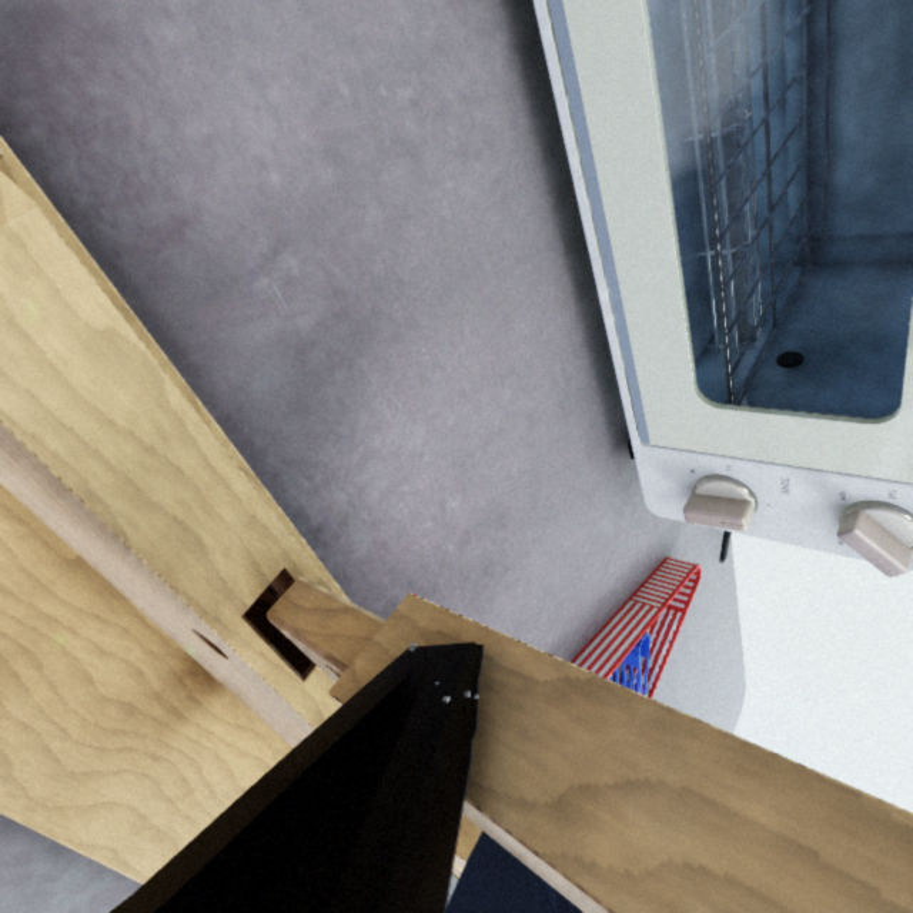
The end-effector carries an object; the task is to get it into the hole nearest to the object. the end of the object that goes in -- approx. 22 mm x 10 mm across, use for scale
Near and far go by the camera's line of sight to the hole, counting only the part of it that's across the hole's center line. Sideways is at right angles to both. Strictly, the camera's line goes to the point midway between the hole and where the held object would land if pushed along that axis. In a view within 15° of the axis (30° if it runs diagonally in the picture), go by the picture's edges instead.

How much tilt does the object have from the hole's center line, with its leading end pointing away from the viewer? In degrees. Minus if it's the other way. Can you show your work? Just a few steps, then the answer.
Leading end at (315, 627)
50 mm back along its center line: (483, 734)
If it were straight, that would be at (528, 732)
The difference has a component of 33.7 px toward the viewer
At about 3.19 px/mm, that's 33.7 / 3.19 = 10.6 mm
Its tail end leans asin(10.6 / 50) = 12° that way, so its leading end points away from the viewer
So: 12
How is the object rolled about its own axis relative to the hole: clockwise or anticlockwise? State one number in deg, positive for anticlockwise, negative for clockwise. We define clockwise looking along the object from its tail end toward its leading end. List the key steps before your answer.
Across its leading end, its midline runs from (297, 647) to (332, 607)
Matched to the hole, that would run from (297, 647) to (333, 608)
So it's rolled about 2° anticlockwise
So: 2
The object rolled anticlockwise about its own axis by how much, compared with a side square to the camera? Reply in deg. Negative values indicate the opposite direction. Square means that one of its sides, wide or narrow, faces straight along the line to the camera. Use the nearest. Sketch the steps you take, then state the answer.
Across its leading end, its midline runs from (297, 647) to (332, 607)
Square to the camera, that would run from (300, 650) to (329, 605)
So it's rolled about 10° clockwise
So: -10
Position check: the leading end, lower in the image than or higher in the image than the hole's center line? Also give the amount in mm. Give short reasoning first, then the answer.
Leading end at (315, 627), hole at (294, 626)
Gap along the axis ≈ 5.2 mm
Pushed straight in, it lands at (299, 619)
Its miss has a component of 8.6 px toward the top of the picture
Scale that way ≈ 5.22 px/mm
Offset = 8.6 / 5.22 = 1.6 mm
So: higher, 1.6 mm
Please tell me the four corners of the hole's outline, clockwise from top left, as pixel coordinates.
(284, 570), (337, 635), (303, 680), (243, 616)
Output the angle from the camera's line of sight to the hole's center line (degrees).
44°
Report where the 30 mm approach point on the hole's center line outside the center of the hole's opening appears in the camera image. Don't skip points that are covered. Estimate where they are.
(401, 681)
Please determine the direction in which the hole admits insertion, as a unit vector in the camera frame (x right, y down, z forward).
[-0.77, -0.15, 0.61]
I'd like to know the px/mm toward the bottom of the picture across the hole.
5.2
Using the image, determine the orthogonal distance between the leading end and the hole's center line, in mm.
1.7 mm
